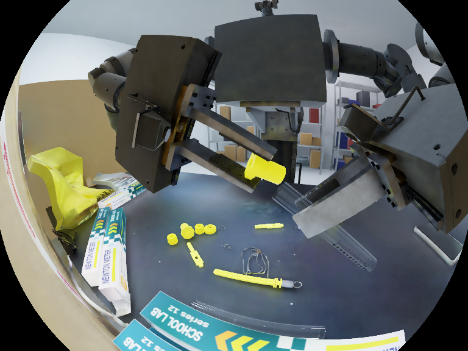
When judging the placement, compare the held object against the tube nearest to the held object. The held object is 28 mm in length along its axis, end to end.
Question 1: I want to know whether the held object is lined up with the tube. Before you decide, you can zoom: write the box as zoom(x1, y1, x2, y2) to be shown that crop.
zoom(240, 130, 340, 230)
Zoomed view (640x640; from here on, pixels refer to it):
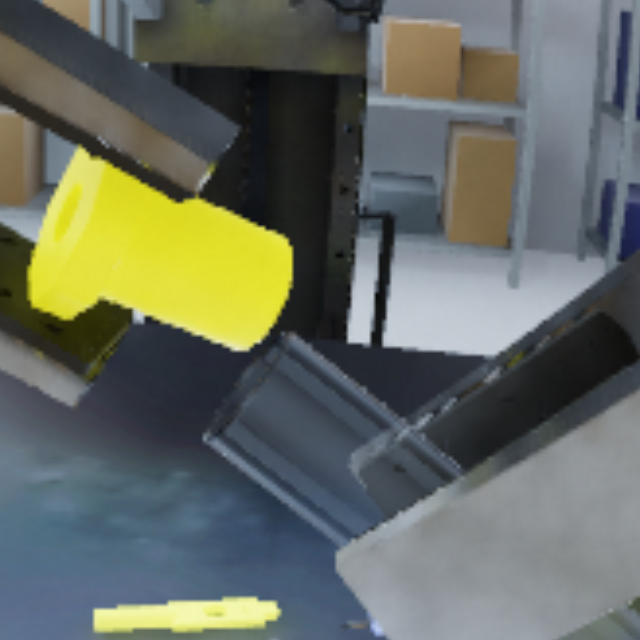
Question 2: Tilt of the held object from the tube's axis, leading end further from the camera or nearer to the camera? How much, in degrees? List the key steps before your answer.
If it were straight, the held object would be seen about 85° from end-on
It's seen about 66° from end-on
Its tail end leans 85 - 66 = 19° nearer to the camera, so its leading end points further from the camera
So: further, 19 deg
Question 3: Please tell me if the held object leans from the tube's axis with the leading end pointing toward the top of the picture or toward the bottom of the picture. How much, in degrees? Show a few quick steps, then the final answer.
Leading end at (261, 294)
20 mm back along its center line: (127, 237)
If it were straight, that would be at (140, 202)
The difference has a component of 37.0 px toward the bottom of the picture
At about 7.72 px/mm, that's 37.0 / 7.72 = 4.8 mm
Its tail end leans asin(4.8 / 20) = 14° that way, so its leading end points toward the top of the picture
So: up, 14 deg
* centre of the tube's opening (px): (245, 384)
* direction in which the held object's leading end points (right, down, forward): [0.92, 0.36, 0.15]
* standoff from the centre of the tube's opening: 6.0 mm
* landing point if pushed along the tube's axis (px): (296, 321)
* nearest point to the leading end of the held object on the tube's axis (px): (210, 358)
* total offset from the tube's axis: 11.2 mm
